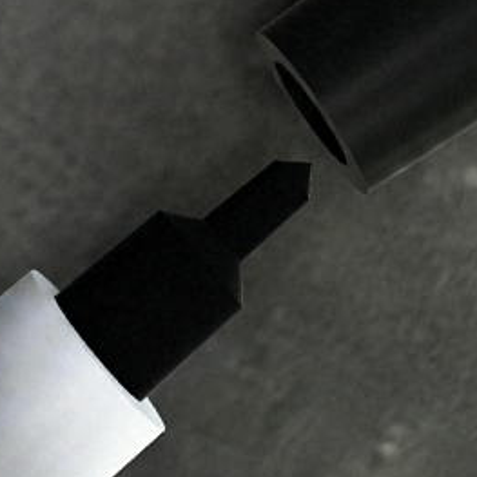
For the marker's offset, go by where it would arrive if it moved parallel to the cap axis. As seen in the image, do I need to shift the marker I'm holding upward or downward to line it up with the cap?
upward

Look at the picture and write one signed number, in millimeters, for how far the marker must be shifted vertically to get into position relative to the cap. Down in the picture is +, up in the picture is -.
-3.4 mm

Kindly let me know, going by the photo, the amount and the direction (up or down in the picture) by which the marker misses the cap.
Down, 3.4 mm

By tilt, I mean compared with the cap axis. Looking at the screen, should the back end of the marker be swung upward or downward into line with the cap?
upward

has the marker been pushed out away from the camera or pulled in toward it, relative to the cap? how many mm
pulled in toward the camera, 10.0 mm

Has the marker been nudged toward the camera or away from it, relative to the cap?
Toward it
